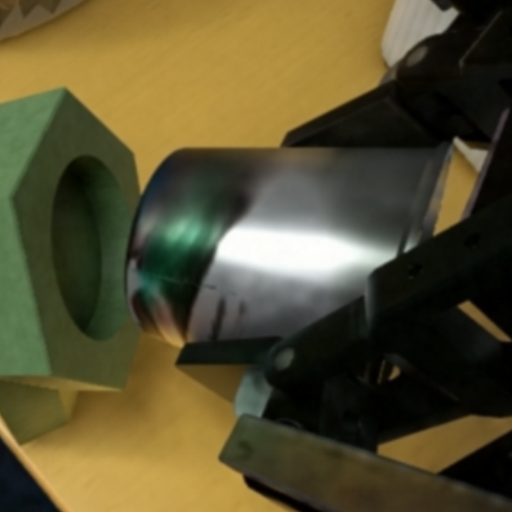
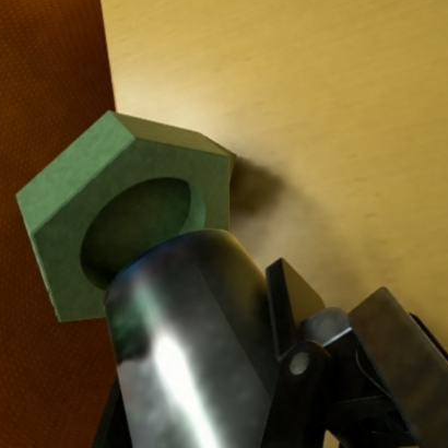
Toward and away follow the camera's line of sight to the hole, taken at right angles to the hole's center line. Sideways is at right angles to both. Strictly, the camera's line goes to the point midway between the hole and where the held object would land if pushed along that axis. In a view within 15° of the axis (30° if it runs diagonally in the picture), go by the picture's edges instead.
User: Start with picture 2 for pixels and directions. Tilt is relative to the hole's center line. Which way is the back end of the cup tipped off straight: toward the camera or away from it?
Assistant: The back end is tipped away from the camera.

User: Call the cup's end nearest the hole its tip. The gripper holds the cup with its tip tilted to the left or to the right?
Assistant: The tip is tilted to the right.

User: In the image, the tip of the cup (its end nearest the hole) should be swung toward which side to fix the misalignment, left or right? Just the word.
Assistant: left

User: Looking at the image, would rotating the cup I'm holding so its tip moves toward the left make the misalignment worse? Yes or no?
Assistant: No
